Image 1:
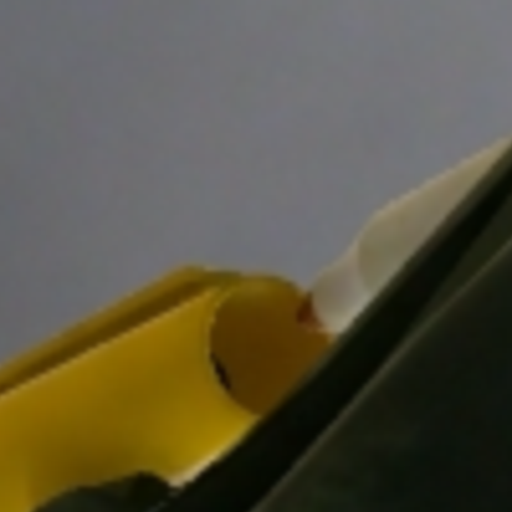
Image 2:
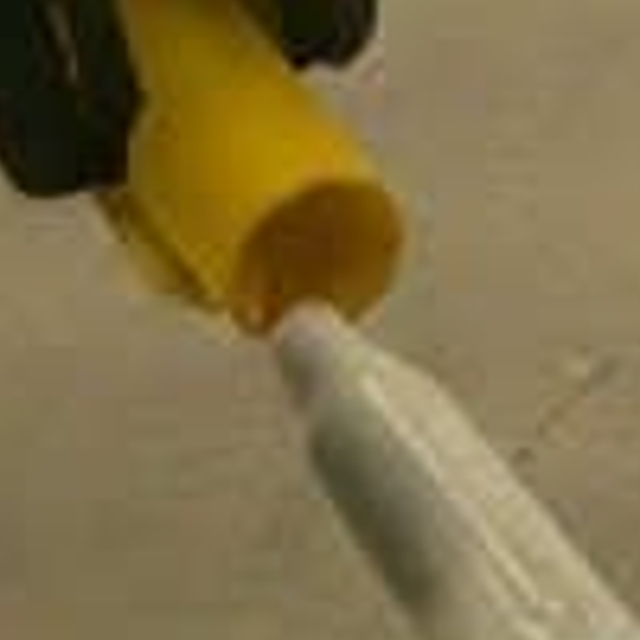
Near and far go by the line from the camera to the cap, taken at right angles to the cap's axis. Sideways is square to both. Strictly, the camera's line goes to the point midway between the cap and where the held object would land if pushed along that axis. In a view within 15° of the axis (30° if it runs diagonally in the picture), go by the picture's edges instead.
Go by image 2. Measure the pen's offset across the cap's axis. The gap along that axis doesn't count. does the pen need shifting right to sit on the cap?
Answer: yes
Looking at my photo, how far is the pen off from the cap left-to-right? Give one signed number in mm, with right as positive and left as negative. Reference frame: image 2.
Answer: -2.8 mm
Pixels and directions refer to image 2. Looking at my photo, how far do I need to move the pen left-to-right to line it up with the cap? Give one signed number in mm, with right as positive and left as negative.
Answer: +2.8 mm
